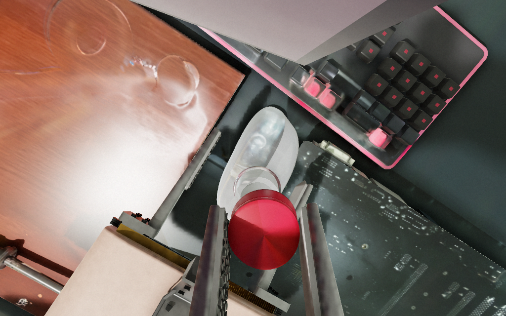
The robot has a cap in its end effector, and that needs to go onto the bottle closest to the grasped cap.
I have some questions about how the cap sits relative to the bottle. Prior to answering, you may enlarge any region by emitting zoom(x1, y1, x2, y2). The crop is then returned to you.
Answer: zoom(200, 130, 340, 270)
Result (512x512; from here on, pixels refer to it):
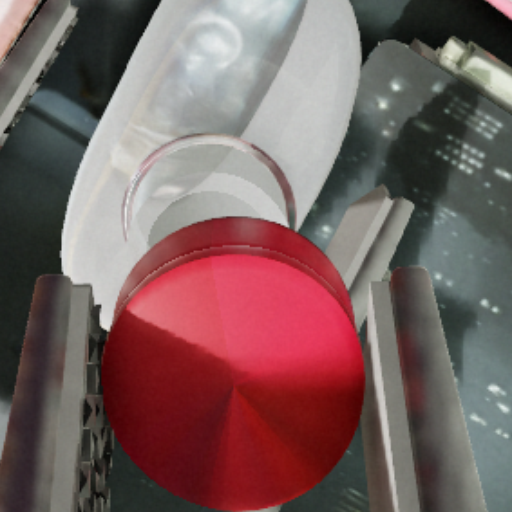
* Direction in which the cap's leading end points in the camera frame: [0.04, -0.13, 0.99]

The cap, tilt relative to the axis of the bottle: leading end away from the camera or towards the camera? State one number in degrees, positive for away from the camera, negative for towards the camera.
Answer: 5

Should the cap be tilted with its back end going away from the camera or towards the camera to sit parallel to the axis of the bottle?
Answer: Away
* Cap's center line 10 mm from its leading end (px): [234, 362]
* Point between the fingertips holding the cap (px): [233, 344]
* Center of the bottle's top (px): [209, 251]

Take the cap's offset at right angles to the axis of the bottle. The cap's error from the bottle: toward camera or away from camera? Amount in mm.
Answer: Toward camera, 1 mm.

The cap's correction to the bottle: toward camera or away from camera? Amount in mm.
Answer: Away from camera, 1 mm.
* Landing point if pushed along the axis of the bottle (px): [229, 247]
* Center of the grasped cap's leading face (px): [235, 336]

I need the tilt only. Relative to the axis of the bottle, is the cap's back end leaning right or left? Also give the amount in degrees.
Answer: 1° left
